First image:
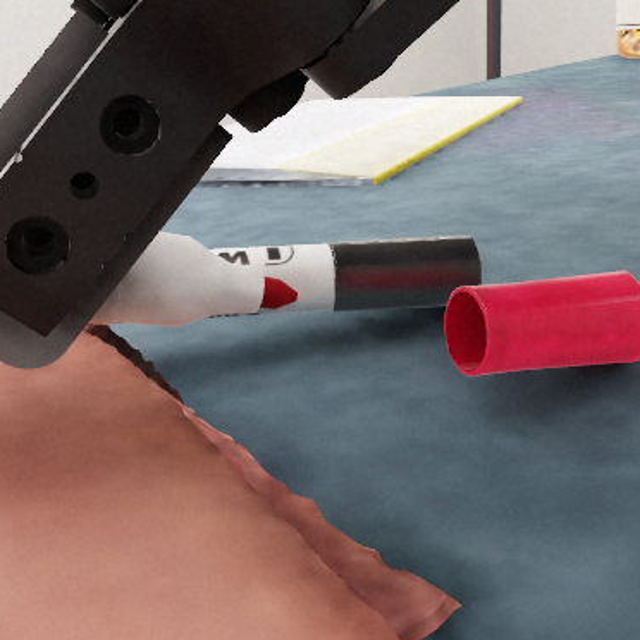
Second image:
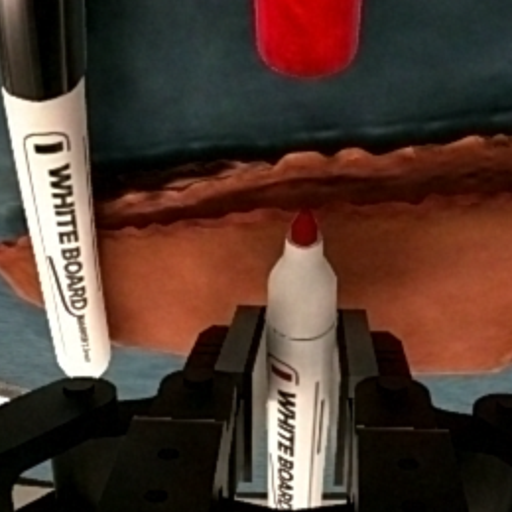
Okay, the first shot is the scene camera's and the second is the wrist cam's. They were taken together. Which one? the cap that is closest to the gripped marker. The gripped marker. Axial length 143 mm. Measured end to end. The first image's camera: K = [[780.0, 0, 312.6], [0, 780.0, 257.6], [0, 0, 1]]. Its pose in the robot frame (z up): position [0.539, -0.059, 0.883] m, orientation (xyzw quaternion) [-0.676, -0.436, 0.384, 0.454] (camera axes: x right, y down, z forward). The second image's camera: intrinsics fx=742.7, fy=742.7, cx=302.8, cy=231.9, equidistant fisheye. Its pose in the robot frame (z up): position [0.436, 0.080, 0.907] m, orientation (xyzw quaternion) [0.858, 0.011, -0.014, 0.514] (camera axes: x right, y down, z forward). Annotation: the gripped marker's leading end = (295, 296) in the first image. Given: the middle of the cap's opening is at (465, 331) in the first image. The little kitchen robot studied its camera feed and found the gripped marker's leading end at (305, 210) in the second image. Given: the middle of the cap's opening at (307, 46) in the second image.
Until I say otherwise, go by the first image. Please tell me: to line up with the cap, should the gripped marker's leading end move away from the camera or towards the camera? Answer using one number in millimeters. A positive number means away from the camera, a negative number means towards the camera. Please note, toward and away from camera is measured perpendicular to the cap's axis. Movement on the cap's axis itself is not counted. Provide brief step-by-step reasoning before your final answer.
The first image: leading end at (295, 296), cap at (465, 331)
The second image: leading end at (305, 210), cap at (307, 46)
Let g be the gap along the axis, d the offset away from the first image's camera, and s the offset downward in the first image
s ≈ -7.5 mm
In the first image it looks 23.9 mm out along the axis: 0.87 g + 0.49 d + 0.02 s = 23.9
In the second image it looks 0.1 mm across the axis (right is positive): -0.93 d + 0.36 s = 0.1
Solving: g = 29.3 mm, d = -3.0 mm
Answer: 3.0
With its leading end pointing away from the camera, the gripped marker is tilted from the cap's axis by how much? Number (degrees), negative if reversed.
3
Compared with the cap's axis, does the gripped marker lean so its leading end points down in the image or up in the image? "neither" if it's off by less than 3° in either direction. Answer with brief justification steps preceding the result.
Leading end at (295, 296)
20 mm back along its center line: (161, 279)
If it were straight, that would be at (159, 306)
The difference has a component of 26.7 px up in the image
At about 7.18 px/mm, that's 26.7 / 7.18 = 3.7 mm
Its tail end leans asin(3.7 / 20) = 11° that way, so its leading end points down in the image
Answer: down
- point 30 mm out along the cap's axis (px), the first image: (289, 347)
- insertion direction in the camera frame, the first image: [0.95, -0.05, 0.32]
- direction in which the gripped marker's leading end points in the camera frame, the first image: [0.92, 0.14, 0.35]
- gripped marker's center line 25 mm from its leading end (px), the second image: (301, 309)
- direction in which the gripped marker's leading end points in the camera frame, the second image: [0.03, -0.75, -0.66]
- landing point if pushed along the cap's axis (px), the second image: (307, 81)
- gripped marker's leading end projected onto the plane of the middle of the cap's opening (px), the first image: (470, 283)
